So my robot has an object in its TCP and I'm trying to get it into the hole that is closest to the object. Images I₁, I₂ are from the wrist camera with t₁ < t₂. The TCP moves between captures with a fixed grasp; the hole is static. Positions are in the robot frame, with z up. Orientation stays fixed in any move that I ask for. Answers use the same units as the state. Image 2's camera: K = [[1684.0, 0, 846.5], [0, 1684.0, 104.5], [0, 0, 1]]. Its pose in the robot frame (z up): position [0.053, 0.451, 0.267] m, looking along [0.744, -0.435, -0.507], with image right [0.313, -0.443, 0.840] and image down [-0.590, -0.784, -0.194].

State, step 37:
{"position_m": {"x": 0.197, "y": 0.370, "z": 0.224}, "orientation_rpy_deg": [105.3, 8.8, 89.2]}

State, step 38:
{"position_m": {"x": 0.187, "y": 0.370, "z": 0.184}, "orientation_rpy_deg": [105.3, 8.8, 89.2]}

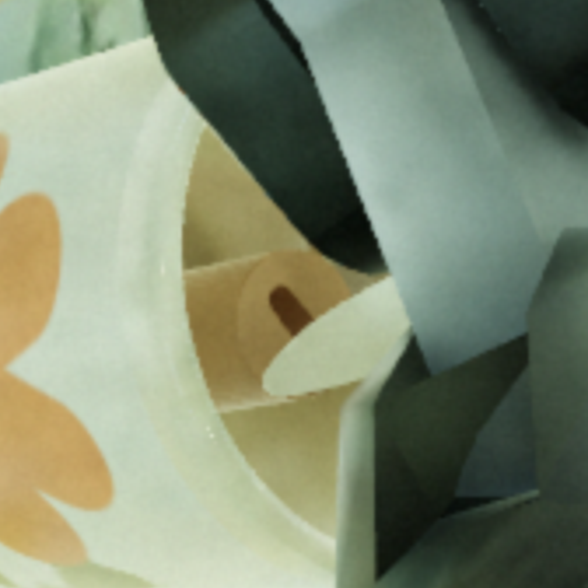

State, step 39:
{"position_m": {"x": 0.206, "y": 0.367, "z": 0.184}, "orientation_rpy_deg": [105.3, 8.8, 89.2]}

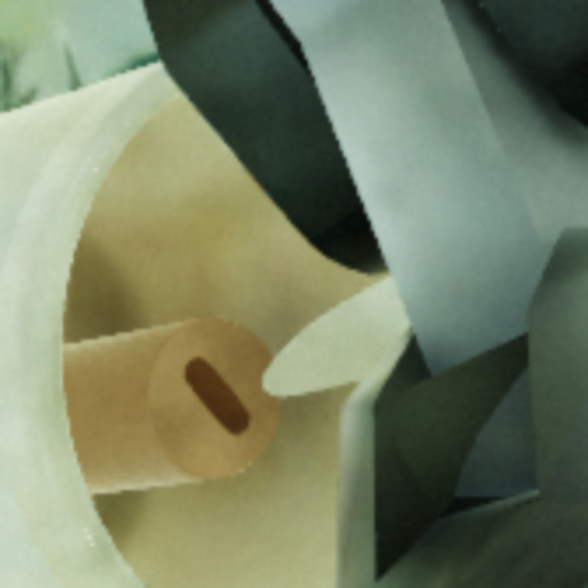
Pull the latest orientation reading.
[105.3, 8.8, 89.2]
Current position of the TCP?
{"x": 0.206, "y": 0.367, "z": 0.184}
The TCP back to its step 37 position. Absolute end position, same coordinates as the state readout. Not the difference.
{"x": 0.197, "y": 0.370, "z": 0.224}
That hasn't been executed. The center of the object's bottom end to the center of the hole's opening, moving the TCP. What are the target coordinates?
{"x": 0.206, "y": 0.367, "z": 0.174}
